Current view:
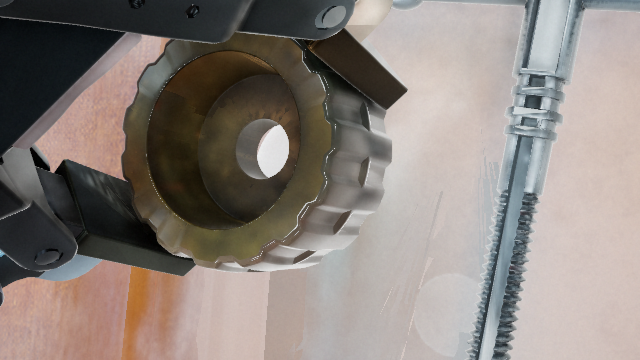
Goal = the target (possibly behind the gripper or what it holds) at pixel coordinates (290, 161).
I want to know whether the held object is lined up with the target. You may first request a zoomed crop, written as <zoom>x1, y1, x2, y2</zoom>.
<zoom>120, 0, 460, 340</zoom>
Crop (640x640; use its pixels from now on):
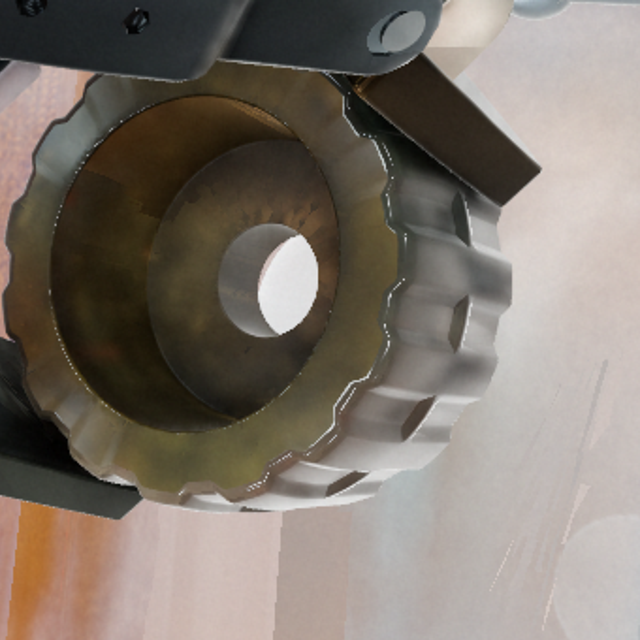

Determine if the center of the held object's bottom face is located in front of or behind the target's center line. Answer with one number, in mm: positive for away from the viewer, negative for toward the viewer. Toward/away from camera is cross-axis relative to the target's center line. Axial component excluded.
-2

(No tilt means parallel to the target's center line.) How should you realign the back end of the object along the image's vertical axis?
Tilt it up

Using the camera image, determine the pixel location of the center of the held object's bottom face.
(308, 288)

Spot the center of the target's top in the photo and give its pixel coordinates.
(320, 304)

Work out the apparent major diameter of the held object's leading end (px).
433 px

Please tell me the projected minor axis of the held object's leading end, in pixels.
383 px

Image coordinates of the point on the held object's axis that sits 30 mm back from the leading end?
(193, 264)

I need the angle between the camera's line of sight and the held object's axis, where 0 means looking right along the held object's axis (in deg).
28°

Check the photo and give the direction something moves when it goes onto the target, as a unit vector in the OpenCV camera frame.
[0.40, 0.13, 0.91]

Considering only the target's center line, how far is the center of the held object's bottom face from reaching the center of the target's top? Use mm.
9 mm

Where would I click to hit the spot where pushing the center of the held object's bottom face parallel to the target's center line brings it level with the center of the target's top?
(335, 298)

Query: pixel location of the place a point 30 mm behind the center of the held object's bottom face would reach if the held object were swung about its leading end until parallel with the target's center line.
(197, 248)
